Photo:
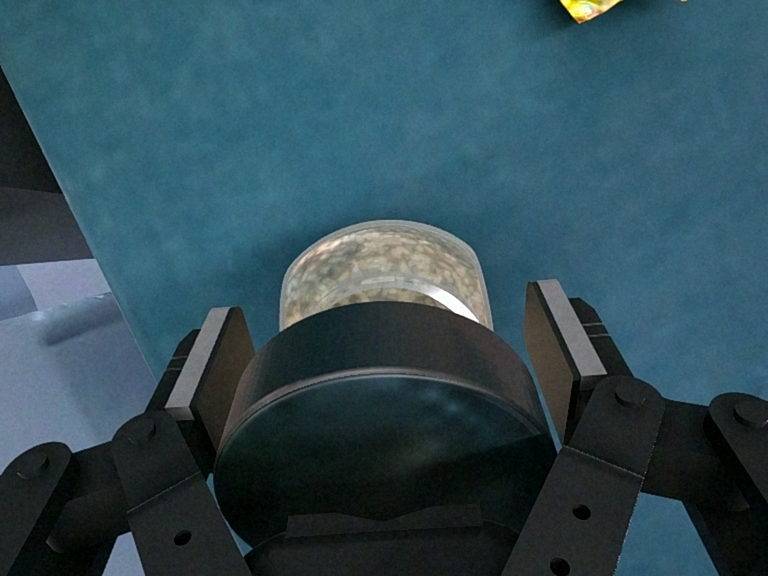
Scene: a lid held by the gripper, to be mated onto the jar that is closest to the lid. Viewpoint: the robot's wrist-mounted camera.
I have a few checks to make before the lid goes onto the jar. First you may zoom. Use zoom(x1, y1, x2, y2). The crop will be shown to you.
zoom(170, 126, 620, 576)
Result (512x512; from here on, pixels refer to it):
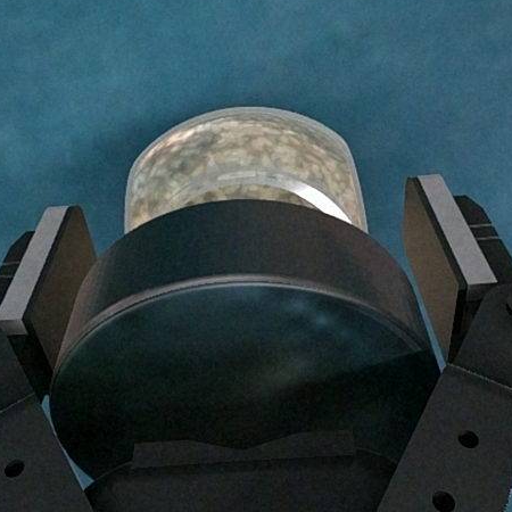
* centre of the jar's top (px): [249, 293]
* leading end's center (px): [246, 336]
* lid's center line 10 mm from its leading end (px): [246, 379]
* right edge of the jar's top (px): [374, 296]
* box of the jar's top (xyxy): [127, 171, 372, 410]
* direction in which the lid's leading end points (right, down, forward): [0.00, -0.55, 0.84]
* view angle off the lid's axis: 48°
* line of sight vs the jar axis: 16°
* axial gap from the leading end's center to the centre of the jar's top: 31 mm
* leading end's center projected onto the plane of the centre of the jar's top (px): [247, 291]
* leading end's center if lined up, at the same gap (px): [249, 339]
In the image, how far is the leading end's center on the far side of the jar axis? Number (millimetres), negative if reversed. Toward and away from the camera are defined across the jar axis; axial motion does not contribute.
-1
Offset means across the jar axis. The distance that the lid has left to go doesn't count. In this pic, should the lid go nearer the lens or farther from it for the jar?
Farther
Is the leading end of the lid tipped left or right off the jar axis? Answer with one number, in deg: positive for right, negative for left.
-1
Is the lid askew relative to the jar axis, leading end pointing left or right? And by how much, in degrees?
1° left
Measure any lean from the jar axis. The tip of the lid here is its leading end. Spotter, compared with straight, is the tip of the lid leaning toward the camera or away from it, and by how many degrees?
Toward the camera, 27°
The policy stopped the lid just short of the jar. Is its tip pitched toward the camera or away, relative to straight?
Its tip is pitched toward the camera.
